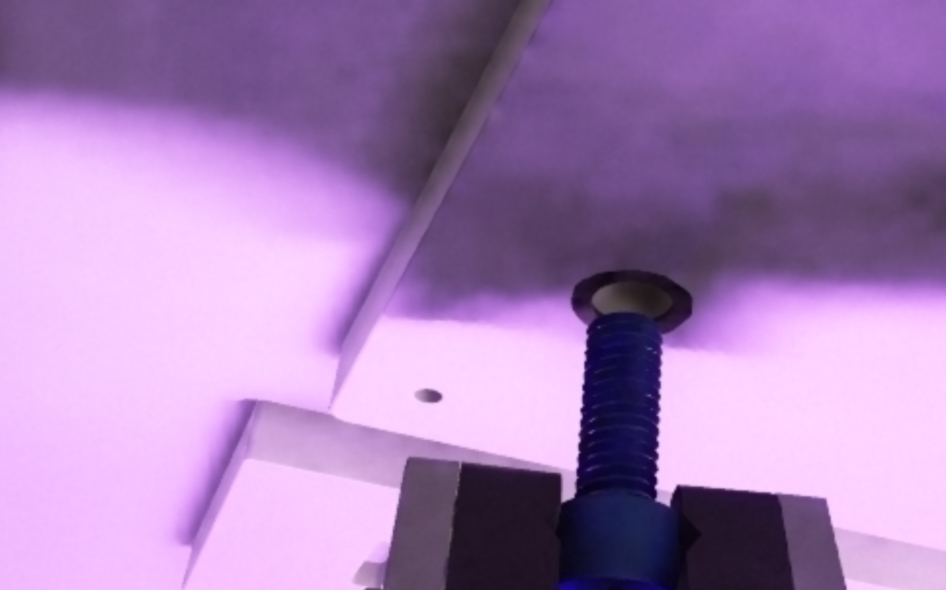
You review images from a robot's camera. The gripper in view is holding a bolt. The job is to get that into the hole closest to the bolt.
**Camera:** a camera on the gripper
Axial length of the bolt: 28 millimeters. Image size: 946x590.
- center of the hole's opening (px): (631, 304)
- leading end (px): (624, 331)
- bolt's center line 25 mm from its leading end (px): (611, 570)
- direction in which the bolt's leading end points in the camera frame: [0.01, -0.76, 0.65]
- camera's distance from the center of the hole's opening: 14.5 cm
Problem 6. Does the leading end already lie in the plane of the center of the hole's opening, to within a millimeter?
no
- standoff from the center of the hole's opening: 4.3 mm
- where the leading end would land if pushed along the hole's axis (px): (626, 296)
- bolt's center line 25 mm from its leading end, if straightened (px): (613, 565)
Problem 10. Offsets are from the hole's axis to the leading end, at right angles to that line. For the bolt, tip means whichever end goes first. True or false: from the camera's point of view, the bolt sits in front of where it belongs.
True
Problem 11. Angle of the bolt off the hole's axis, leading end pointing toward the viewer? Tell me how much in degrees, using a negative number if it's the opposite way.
2
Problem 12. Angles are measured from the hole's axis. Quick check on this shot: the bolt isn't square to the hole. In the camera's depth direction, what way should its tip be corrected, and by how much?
Away from the camera, 2°
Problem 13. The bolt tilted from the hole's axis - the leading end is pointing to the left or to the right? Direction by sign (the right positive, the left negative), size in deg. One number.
0
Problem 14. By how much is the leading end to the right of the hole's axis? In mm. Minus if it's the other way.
-0.6
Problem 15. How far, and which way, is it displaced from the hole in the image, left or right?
0.6 mm left
